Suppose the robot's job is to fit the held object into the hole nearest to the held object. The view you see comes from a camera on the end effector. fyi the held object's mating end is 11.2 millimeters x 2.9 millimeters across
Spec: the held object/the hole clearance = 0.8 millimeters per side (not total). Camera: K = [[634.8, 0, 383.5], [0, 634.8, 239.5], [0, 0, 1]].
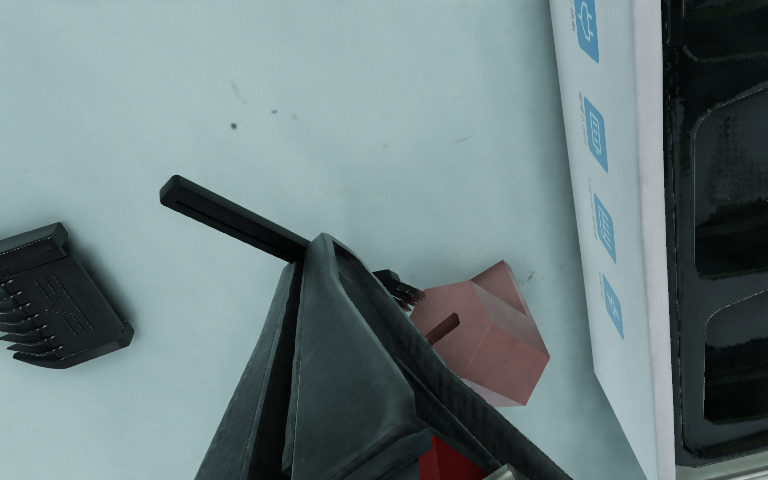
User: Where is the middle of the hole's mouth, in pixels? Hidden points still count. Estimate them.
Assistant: (441, 330)
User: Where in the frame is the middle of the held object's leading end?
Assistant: (412, 305)
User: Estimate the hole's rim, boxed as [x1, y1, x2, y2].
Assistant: [422, 310, 461, 349]
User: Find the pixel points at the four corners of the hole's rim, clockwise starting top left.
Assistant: (422, 337), (455, 310), (461, 323), (427, 349)
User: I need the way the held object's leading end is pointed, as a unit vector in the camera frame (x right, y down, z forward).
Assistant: [0.65, 0.37, 0.67]
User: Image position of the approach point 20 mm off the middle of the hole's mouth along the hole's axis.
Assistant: (395, 306)
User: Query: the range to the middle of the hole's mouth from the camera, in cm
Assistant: 17.9 cm
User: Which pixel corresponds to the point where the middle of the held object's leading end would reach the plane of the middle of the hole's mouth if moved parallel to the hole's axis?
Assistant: (425, 312)
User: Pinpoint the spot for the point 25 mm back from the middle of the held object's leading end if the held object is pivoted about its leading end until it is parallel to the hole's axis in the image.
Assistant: (352, 273)
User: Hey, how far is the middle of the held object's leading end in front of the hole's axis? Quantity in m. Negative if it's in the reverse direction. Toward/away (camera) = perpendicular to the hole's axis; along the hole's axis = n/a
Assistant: -0.0087
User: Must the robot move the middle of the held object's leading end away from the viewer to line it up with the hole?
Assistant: No
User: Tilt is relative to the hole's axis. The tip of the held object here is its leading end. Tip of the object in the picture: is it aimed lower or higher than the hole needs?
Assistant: higher
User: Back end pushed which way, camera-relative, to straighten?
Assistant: Away from the camera.
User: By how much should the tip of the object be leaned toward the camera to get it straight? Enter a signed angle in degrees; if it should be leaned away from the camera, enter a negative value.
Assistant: 2°
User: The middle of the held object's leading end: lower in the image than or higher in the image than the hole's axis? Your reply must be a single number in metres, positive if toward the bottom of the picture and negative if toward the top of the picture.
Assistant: -0.0022
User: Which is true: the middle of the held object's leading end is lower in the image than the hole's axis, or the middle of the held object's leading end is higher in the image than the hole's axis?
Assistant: Higher
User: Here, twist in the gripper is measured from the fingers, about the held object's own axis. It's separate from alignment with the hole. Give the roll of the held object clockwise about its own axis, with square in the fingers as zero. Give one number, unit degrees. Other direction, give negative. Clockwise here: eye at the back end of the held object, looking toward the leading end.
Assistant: 2
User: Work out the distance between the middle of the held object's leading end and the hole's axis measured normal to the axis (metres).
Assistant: 0.0090
